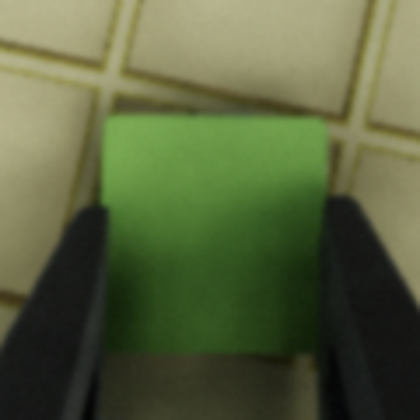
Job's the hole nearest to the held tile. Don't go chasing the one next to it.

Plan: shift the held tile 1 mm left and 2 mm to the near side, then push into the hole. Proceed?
No. That move goes the wrong way. Swing the held tile's back end 2.9 deg right and 9.7 deg to the far side, pivoting on its leading end. Twist it 11.8 deg clockwise, as seen from its back end. Shift the held tile 1 mm left and 2 mm to the far side. Then slide it straight in.
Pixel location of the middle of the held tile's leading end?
[214, 228]
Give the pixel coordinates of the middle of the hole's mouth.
[204, 228]
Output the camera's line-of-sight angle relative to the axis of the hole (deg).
16.6 deg
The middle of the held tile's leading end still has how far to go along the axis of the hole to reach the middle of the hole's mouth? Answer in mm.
6 mm
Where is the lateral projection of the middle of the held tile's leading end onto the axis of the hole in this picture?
[204, 245]
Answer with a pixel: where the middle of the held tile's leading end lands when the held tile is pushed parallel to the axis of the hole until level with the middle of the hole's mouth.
[213, 212]
